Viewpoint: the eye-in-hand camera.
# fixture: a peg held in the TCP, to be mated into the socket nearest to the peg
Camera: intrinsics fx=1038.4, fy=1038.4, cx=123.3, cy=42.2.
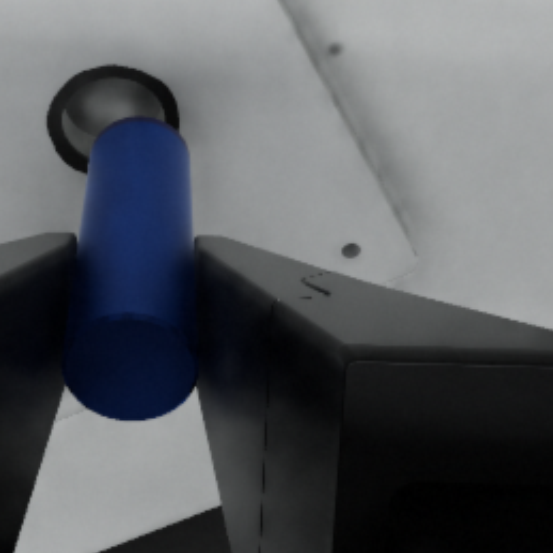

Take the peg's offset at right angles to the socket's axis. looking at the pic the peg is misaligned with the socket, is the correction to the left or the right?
to the left

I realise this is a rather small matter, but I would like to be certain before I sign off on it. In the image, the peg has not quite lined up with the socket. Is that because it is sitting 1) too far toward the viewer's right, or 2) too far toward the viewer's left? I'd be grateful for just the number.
1

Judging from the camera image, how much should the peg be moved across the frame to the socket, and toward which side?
4.1 mm toward the left

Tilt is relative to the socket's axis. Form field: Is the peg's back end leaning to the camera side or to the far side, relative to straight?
The back end leans 5° to the camera side.

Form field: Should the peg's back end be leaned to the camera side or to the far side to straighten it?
The back end should be leaned 5° to the far side.

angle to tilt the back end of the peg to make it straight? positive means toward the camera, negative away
-5°

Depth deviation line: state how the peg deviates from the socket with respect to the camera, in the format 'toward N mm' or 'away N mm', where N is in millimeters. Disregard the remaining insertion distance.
away 2.9 mm

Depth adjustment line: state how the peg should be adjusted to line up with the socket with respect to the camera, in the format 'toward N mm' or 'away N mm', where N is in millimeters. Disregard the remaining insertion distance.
toward 2.9 mm

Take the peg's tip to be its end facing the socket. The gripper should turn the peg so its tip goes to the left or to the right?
So the tip goes to the left.
